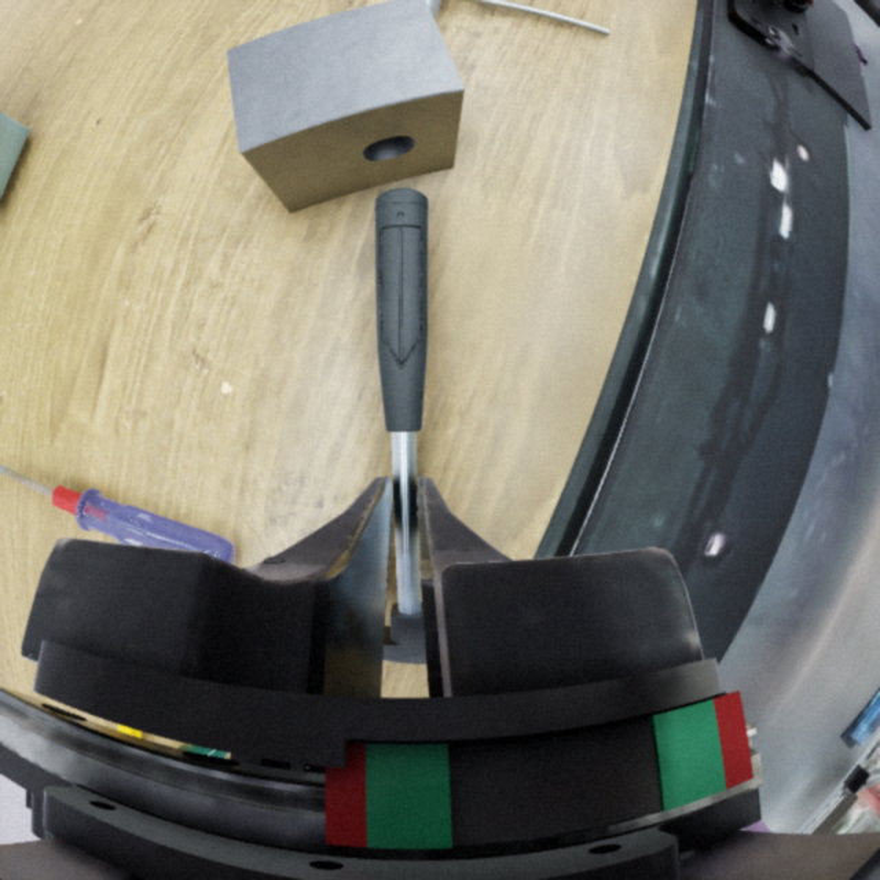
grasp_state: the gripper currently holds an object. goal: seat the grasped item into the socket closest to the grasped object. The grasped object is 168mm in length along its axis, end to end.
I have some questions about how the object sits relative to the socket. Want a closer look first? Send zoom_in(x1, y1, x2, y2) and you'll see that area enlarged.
zoom_in(290, 120, 550, 380)
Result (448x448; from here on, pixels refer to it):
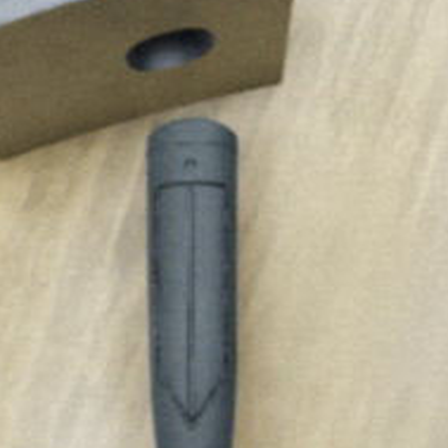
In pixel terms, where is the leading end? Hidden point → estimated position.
(192, 130)
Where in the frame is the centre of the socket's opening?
(170, 50)
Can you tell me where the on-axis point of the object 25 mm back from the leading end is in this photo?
(191, 242)
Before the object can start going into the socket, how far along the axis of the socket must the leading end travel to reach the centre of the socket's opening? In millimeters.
19.8 mm
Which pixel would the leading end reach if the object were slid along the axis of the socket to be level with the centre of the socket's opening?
(169, 54)
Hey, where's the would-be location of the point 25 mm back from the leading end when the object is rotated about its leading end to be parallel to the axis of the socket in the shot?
(224, 239)
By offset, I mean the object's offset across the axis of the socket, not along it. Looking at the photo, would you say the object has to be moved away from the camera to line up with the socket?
No
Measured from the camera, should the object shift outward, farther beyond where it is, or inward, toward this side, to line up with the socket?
Inward
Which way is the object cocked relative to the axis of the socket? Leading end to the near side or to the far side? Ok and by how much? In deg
2° to the far side
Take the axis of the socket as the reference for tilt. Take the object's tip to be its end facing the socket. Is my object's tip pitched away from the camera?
Yes.
